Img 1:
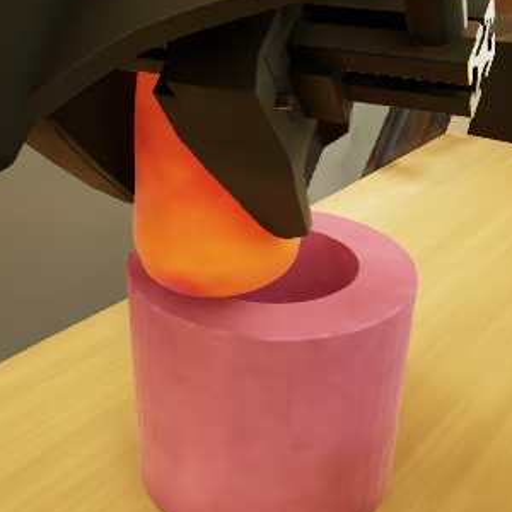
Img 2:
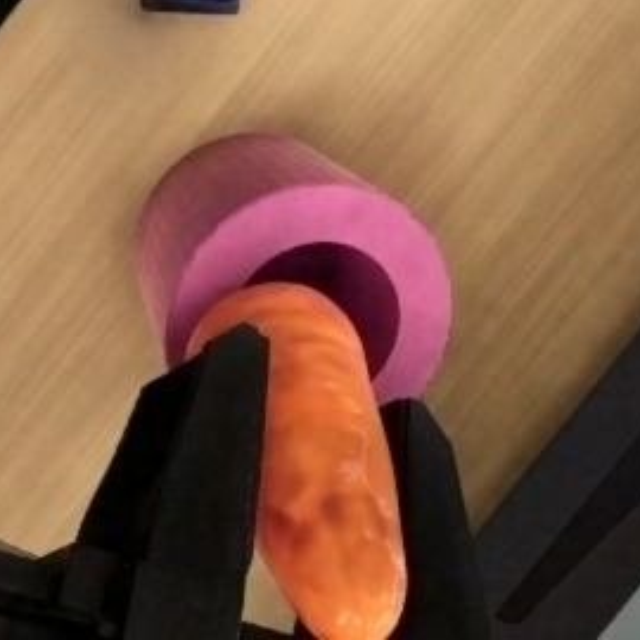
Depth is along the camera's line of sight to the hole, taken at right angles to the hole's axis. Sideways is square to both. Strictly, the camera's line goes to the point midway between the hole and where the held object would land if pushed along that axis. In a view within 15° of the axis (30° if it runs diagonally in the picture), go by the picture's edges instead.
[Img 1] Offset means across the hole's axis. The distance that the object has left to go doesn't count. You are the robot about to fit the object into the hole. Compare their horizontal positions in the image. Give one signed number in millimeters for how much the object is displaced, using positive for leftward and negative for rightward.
+10 mm

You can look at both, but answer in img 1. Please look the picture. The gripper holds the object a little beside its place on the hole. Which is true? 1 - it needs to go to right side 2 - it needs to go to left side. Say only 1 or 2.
1

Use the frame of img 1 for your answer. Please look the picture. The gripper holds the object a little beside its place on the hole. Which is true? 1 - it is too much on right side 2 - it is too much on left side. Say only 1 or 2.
2

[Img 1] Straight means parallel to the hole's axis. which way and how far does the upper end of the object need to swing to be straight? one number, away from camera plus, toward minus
+10°

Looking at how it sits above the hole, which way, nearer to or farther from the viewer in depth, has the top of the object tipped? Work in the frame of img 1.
Toward the viewer

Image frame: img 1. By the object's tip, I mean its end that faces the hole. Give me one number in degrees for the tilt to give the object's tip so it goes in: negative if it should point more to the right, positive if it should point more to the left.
+4°

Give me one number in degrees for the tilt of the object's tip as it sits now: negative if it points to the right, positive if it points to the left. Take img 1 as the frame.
-4°

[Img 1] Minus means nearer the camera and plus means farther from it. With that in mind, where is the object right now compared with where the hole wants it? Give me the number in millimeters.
-2 mm

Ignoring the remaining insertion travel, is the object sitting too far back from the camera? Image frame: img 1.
No.

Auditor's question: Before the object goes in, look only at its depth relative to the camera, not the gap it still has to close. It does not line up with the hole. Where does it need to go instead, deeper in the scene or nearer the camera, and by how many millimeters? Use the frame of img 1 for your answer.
Deeper in the scene, 2 mm
